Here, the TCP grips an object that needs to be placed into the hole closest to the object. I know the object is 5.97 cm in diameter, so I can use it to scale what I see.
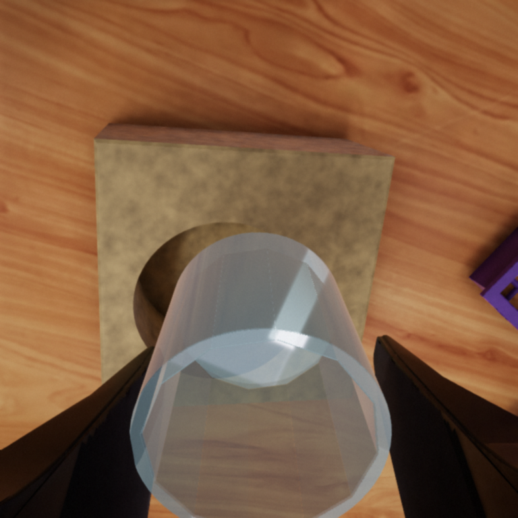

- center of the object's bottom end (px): [256, 312]
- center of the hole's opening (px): [222, 305]
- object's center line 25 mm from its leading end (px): [258, 349]
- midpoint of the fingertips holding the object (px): [257, 336]
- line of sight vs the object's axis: 27°
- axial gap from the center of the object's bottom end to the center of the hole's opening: 0.87 cm
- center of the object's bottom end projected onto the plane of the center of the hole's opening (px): [252, 301]
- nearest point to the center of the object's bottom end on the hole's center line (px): [225, 316]
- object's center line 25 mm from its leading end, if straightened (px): [271, 349]

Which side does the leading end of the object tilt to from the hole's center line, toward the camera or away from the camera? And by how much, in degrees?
away, 3°

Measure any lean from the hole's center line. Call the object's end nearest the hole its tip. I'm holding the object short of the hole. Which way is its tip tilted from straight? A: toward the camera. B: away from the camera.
B

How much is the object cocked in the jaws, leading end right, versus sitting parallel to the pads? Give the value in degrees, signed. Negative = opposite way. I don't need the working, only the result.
0

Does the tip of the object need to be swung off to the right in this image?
No.

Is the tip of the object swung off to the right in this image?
Yes.
